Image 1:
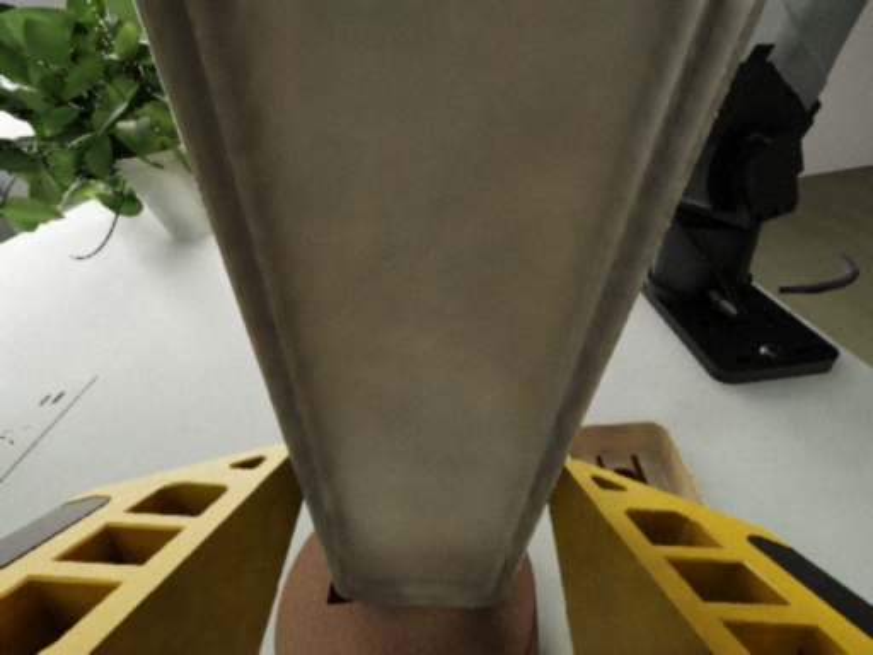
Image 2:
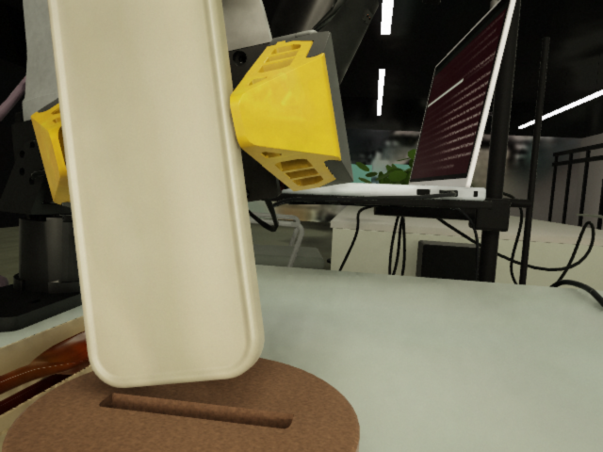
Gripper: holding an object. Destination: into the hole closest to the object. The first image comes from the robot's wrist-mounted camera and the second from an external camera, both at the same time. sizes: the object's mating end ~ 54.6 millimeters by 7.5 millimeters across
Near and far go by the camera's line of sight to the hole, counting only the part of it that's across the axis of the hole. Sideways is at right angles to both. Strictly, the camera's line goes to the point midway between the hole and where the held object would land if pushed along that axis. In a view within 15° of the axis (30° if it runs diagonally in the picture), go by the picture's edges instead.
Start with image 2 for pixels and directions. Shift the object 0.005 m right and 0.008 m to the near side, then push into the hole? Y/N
No. Tilt the object's top 9° right and 9° to the near side, pivoting on its bottom. Roll it 3° counterclockwise, as seen from its top. Then make that move, and slide it straight in.
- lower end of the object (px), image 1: [421, 593]
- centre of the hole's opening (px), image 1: [403, 584]
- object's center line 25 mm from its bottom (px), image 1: [423, 565]
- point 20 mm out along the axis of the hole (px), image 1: [390, 557]
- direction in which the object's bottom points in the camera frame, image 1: [-0.04, 0.76, 0.65]
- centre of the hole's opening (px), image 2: [195, 410]
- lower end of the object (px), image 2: [178, 382]
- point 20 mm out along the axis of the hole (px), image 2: [198, 342]
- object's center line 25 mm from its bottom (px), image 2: [168, 300]
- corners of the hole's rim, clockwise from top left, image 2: [96, 406], [112, 392], [294, 414], [289, 429]
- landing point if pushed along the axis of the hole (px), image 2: [177, 398]
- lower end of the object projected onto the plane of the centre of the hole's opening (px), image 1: [424, 599]
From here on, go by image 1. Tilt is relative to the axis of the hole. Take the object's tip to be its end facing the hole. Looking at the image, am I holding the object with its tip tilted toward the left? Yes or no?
Yes
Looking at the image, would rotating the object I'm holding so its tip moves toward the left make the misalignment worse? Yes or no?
Yes
